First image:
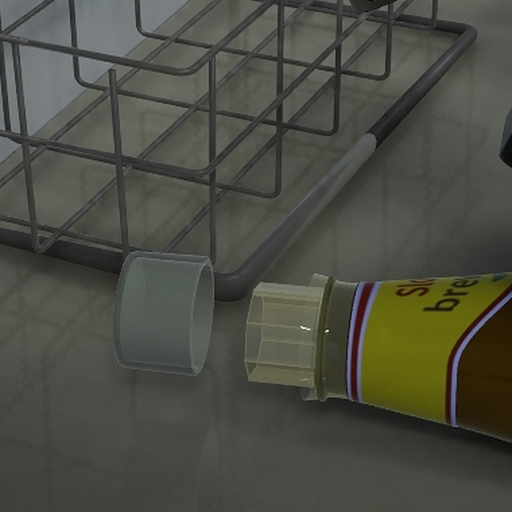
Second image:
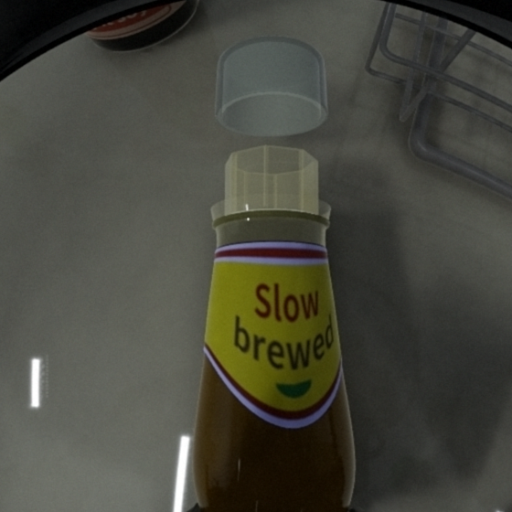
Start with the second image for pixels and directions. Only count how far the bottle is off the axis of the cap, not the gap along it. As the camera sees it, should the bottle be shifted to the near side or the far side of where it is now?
the near side
